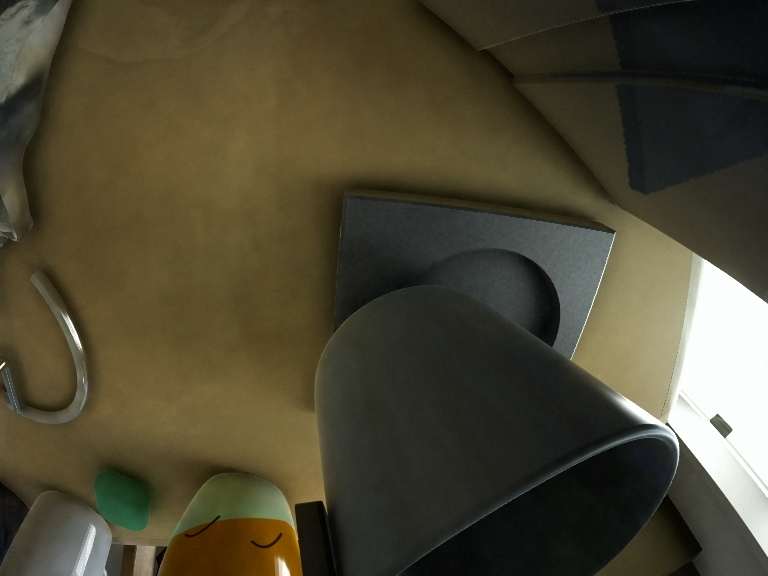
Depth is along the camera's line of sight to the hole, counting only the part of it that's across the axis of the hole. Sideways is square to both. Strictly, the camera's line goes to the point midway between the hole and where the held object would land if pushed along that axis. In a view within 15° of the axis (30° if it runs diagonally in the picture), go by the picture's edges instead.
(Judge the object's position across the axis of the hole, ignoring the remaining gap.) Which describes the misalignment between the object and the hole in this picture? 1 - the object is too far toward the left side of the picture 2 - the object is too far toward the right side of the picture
1
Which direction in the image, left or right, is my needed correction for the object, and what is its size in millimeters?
Right, 29.0 mm
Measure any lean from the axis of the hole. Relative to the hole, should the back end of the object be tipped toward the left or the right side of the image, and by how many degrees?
Toward the left side, 10 degrees
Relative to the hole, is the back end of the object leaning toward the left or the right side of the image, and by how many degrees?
Toward the right side, 10 degrees
